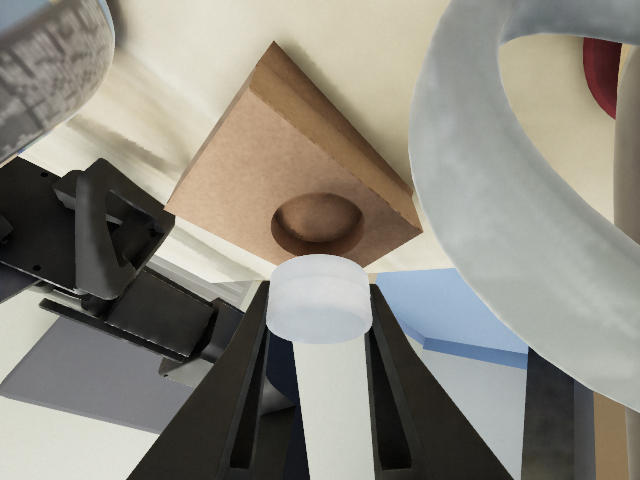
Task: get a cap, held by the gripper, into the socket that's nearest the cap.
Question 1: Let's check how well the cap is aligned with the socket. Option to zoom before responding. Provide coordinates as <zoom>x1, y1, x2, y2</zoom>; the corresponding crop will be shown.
<zoom>210, 130, 460, 380</zoom>
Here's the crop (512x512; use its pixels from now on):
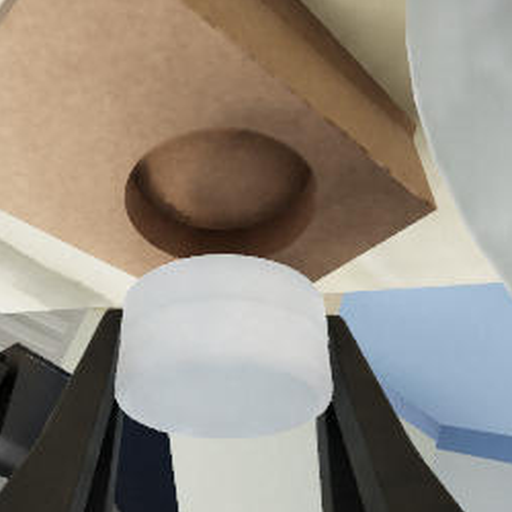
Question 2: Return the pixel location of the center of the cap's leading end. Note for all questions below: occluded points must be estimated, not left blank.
(223, 310)
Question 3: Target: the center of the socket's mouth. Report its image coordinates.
(221, 204)
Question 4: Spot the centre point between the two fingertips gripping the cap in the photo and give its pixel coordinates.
(223, 326)
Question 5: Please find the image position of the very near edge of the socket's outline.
(220, 127)
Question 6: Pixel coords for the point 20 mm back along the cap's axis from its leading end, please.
(223, 404)
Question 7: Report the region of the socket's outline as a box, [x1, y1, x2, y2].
[124, 127, 319, 264]
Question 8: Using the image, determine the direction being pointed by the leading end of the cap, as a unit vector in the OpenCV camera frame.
[0.00, -0.78, 0.62]
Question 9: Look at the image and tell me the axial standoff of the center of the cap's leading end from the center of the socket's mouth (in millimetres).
22.7 mm
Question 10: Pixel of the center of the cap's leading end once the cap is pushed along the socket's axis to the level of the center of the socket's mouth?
(222, 229)
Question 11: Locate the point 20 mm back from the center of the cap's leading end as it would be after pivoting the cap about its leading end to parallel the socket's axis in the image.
(225, 401)
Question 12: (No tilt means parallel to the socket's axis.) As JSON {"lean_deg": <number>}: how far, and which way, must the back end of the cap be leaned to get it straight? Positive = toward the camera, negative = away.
{"lean_deg": 4}
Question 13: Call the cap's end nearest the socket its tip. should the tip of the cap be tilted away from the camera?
yes
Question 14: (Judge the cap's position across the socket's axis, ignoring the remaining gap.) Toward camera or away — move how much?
8.2 mm toward the camera.
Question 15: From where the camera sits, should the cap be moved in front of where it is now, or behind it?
in front
